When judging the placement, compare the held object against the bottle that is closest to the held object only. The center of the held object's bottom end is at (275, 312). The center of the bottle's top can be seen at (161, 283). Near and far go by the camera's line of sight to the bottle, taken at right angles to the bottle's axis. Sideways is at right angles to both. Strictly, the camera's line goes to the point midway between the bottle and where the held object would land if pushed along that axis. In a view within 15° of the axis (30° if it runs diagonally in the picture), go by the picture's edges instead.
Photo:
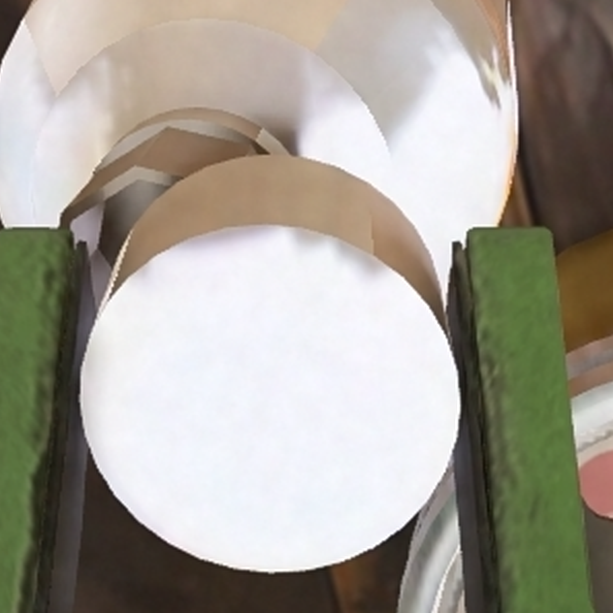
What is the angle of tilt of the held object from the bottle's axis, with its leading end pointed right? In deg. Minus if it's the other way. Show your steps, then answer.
Leading end at (275, 312)
20 mm back along its center line: (267, 412)
If it were straight, that would be at (242, 401)
The difference has a component of 27.4 px right
At about 11.76 px/mm, that's 27.4 / 11.76 = 2.3 mm
Its back end leans asin(2.3 / 20) = 7° that way, so its leading end points left
Answer: -7
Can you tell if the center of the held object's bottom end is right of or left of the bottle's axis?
Right
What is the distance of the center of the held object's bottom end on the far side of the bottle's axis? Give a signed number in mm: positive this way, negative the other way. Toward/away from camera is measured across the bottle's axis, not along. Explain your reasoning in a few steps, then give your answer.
Leading end at (275, 312), bottle at (161, 283)
Gap along the axis ≈ 16.4 mm
Pushed straight on, it lands at (296, 255)
Its miss has a component of 86.0 px towards the camera
Scale that way ≈ 8.38 px/mm
Offset = 86.0 / 8.38 = 10.3 mm
Answer: -10.3
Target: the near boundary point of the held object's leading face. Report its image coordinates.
(346, 169)
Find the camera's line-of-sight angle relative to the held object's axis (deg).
25 degrees
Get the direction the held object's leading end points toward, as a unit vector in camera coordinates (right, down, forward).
[0.08, -0.22, 0.97]
